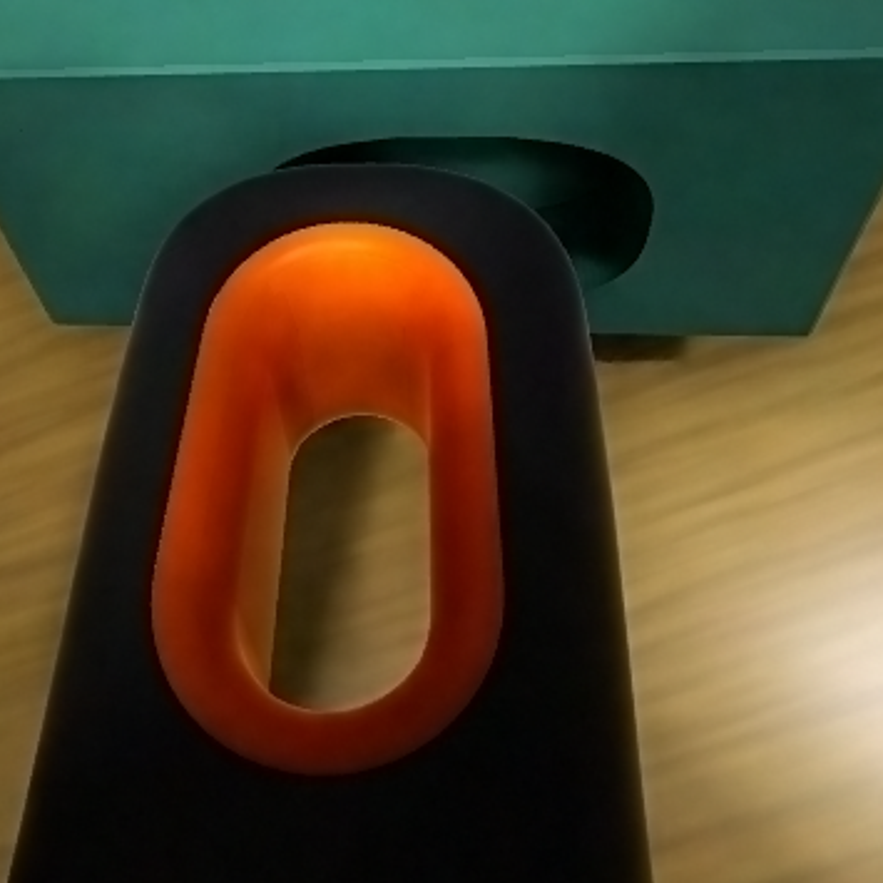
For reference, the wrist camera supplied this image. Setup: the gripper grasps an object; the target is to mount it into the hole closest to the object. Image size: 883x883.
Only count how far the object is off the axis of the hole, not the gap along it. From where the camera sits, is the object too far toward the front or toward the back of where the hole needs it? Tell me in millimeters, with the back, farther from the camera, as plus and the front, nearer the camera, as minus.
-4.7 mm

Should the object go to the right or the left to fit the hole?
It should go to the right.

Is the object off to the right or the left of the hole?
It's off to the left.
